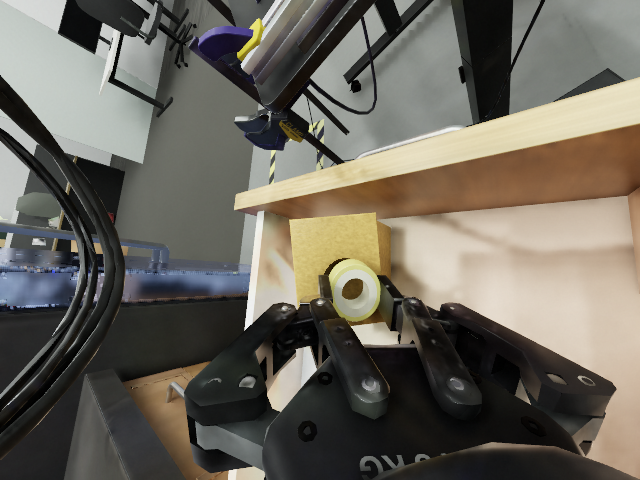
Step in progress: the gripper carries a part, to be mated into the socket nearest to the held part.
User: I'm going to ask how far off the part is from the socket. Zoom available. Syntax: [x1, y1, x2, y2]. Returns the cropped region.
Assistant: [290, 230, 410, 350]
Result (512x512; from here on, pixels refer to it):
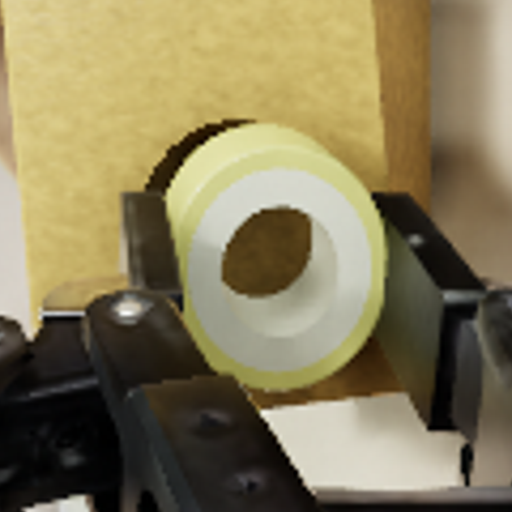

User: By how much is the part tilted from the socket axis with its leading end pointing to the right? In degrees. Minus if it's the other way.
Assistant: 1

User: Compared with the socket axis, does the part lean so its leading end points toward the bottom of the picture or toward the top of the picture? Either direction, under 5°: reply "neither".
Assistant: Up

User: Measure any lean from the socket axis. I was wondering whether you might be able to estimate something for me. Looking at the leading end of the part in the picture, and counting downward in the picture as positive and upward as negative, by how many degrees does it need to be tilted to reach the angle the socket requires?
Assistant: +8°

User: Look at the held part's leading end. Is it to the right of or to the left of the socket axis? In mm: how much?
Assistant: Right, 2.4 mm

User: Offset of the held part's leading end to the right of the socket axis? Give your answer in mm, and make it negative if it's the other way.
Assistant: 2.4

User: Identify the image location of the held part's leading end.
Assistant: (259,238)

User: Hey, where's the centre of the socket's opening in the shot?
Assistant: (240,241)

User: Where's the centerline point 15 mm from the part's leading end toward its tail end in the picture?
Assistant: (277,271)

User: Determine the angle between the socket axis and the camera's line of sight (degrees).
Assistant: 16°

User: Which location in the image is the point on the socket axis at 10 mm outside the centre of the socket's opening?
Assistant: (251,254)

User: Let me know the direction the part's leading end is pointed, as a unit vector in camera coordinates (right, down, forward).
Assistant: [-0.06, -0.15, 0.99]

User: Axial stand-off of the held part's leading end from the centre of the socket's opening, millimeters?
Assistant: Hard to tell at this size: roughly 0 to 8 mm. A closer look would help.

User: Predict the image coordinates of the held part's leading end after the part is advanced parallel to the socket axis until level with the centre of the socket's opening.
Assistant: (253,232)

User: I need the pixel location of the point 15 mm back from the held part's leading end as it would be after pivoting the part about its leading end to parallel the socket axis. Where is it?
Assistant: (279,258)
